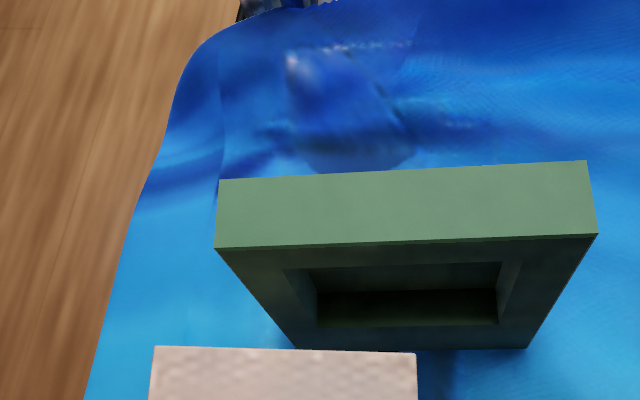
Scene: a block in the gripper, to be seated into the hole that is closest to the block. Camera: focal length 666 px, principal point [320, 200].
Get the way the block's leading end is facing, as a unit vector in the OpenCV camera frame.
[0.02, -0.91, 0.41]

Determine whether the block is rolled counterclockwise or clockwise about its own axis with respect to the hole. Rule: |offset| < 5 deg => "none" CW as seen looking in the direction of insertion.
Clockwise

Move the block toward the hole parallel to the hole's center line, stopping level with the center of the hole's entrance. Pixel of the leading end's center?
[287, 290]

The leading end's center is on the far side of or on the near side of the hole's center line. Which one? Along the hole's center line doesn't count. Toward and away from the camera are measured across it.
Near side

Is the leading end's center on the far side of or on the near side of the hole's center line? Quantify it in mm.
Near side, 9.0 mm

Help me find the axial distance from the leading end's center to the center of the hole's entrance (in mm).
22.1 mm

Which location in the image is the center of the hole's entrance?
[403, 300]

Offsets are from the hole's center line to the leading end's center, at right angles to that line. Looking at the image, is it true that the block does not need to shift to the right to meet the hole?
No

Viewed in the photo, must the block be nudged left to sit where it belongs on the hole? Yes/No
No

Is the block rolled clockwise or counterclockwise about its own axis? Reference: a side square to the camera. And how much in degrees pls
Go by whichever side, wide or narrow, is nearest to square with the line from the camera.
0 deg

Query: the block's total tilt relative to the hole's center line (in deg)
0 deg
